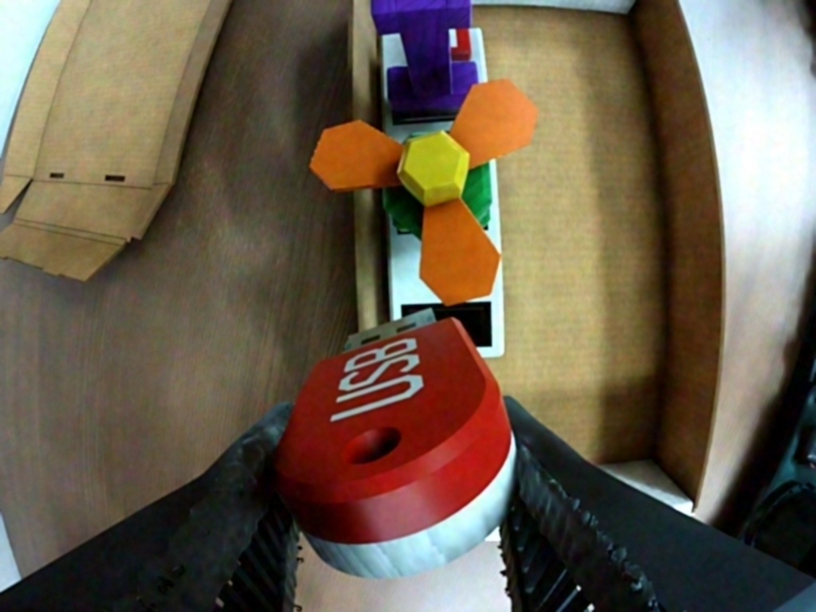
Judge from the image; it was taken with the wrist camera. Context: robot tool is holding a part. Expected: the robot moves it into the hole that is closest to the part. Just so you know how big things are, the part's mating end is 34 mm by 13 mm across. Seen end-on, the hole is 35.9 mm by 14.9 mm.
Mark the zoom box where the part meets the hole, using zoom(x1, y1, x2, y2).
zoom(120, 190, 520, 590)
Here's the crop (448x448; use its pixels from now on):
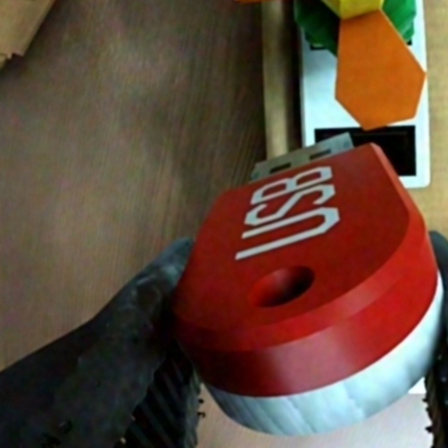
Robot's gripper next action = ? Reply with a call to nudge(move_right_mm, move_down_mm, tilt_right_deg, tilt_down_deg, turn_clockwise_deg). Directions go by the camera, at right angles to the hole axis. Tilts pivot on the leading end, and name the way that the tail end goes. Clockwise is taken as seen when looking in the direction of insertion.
nudge(19.4, 0.3, -8, -7, 16)
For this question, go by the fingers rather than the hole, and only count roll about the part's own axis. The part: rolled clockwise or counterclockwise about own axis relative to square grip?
Counterclockwise
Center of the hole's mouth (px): [365, 152]
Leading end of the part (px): [307, 164]
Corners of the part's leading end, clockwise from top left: [256, 163], [347, 131], [358, 164], [268, 195]
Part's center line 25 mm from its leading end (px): [307, 187]
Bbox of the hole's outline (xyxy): [318, 129, 412, 174]
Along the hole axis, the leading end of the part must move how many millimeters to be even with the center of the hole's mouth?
Unclear from nearly end-on: roughly 33 to 54 mm. A look from the side would settle it.
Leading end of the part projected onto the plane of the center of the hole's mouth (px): [319, 151]
